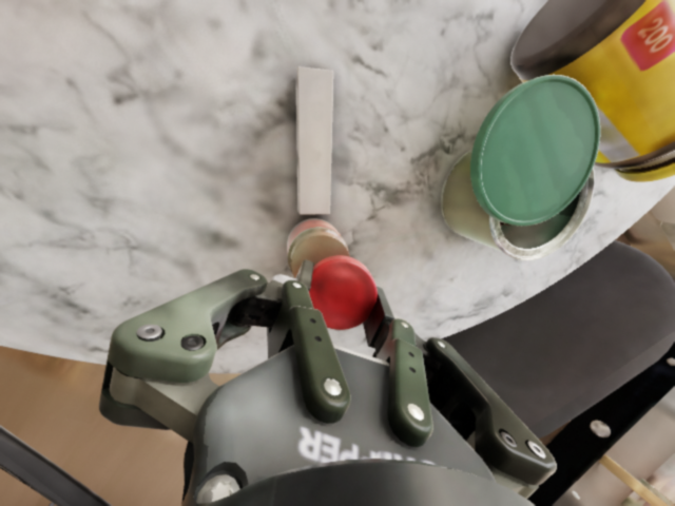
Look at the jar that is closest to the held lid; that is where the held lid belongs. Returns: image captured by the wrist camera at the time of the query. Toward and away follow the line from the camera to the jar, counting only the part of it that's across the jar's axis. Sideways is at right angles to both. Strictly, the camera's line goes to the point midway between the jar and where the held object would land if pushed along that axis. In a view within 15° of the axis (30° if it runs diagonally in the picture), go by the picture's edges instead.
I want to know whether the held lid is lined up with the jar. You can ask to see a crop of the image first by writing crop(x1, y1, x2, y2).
crop(250, 220, 400, 370)
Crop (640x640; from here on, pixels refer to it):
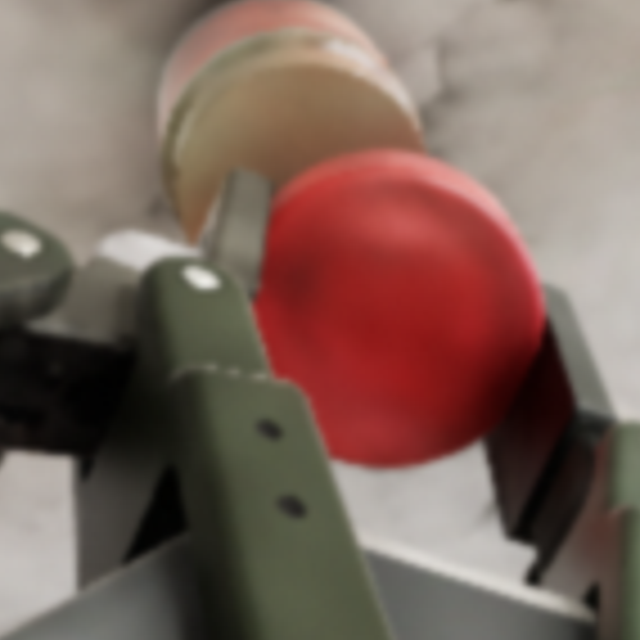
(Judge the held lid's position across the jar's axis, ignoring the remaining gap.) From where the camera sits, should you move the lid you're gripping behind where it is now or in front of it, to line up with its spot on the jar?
In front
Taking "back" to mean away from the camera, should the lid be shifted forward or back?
forward
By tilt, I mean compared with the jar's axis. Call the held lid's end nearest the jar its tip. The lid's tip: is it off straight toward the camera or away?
Away, by 10°.
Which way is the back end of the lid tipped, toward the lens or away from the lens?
Toward the lens
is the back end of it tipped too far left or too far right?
left
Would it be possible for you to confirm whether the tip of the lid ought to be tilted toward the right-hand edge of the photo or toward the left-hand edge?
It ought to be tilted toward the left-hand edge.
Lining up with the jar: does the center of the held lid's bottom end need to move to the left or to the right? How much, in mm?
Left, 3.9 mm
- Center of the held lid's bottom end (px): (384, 295)
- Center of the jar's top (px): (305, 190)
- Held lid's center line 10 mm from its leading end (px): (390, 319)
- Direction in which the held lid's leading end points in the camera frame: [-0.07, -0.20, 0.98]
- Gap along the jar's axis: 17.4 mm
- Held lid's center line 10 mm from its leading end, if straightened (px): (400, 327)
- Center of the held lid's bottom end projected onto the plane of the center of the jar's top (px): (360, 247)
